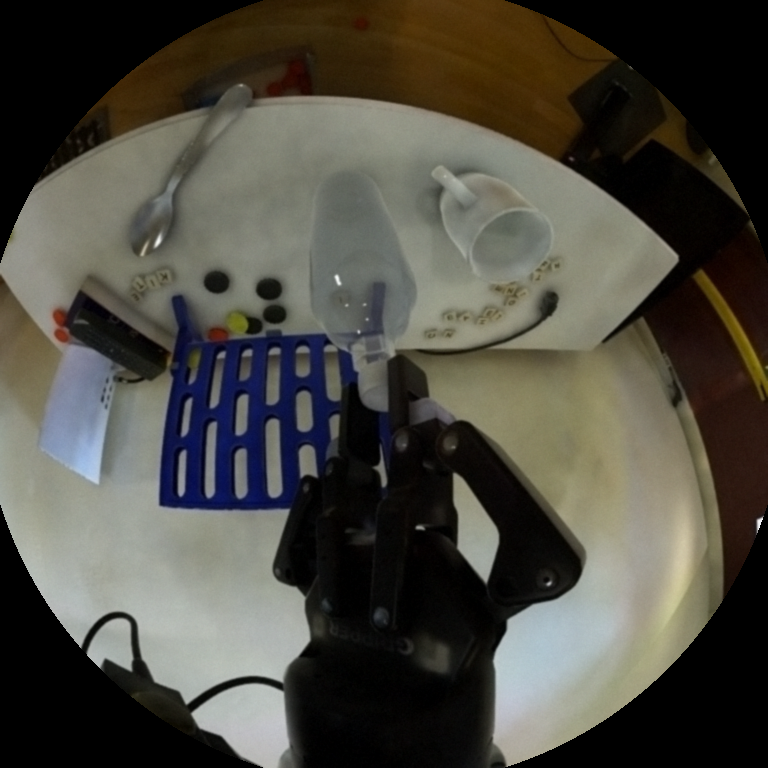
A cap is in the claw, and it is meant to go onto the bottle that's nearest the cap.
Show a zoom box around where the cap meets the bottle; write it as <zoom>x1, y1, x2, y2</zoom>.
<zoom>330, 300, 430, 400</zoom>
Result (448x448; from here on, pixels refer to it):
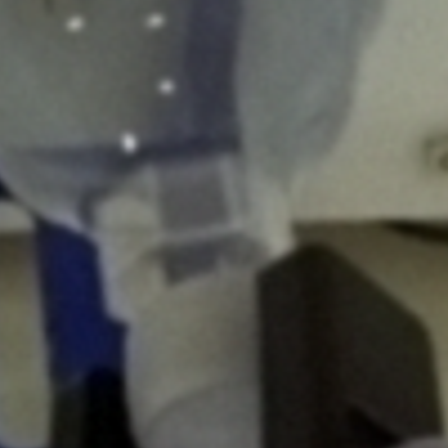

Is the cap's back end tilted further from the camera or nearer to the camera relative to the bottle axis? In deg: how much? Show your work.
Leading end at (249, 346)
10 mm back along its center line: (253, 420)
If it were straight, that would be at (264, 425)
The difference has a component of 5.6 px nearer to the camera
At about 3.89 px/mm, that's 5.6 / 3.89 = 1.4 mm
Its back end leans asin(1.4 / 10) = 8° that way, so its leading end points further from the camera
So: Nearer, 8°

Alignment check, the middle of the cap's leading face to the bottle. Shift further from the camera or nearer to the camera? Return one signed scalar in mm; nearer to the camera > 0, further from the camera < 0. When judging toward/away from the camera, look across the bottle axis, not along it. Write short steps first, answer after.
Leading end at (249, 346), bottle at (199, 282)
Gap along the axis ≈ 5.2 mm
Pushed straight on, it lands at (241, 307)
Its miss has a component of 32.2 px further from the camera
Scale that way ≈ 4.59 px/mm
Offset = 32.2 / 4.59 = 7.0 mm
So: 7.0

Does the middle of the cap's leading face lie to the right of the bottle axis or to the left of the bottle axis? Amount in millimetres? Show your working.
Leading end at (249, 346), bottle at (199, 282)
Gap along the axis ≈ 5.2 mm
Pushed straight on, it lands at (241, 307)
Its miss has a component of 37.3 px to the right
Scale that way ≈ 8.86 px/mm
Offset = 37.3 / 8.86 = 4.2 mm
So: Right, 4.2 mm

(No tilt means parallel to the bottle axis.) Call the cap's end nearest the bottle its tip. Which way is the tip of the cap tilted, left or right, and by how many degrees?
Right, 7 degrees

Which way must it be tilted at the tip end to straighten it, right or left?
left
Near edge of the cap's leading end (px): (238, 267)
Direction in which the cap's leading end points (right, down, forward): [-0.04, -0.81, 0.58]
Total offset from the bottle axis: 8.2 mm
